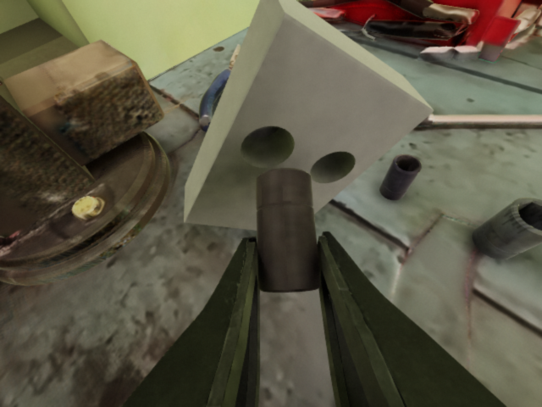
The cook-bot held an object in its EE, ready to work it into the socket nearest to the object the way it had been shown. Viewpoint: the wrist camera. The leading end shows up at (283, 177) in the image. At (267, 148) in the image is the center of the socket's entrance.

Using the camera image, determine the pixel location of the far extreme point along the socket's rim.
(272, 166)
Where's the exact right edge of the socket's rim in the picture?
(294, 141)
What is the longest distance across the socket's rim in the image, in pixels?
55 px
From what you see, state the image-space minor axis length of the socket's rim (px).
41 px
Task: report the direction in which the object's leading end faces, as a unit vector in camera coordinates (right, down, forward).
[-0.04, -0.97, 0.25]
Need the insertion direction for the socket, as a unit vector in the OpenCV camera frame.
[-0.17, -0.82, 0.55]
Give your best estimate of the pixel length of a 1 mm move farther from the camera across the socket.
1.7
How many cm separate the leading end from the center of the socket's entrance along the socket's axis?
1.8 cm
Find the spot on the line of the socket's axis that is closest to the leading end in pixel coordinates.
(275, 179)
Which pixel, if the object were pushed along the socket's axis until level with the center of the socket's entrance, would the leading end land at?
(275, 147)
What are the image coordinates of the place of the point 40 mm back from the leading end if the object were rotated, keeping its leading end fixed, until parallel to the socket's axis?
(308, 275)
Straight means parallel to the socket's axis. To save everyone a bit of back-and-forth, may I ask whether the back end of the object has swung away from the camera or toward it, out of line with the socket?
Away
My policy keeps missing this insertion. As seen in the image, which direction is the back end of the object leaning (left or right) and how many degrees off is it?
Left, 10 degrees
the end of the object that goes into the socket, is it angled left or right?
right
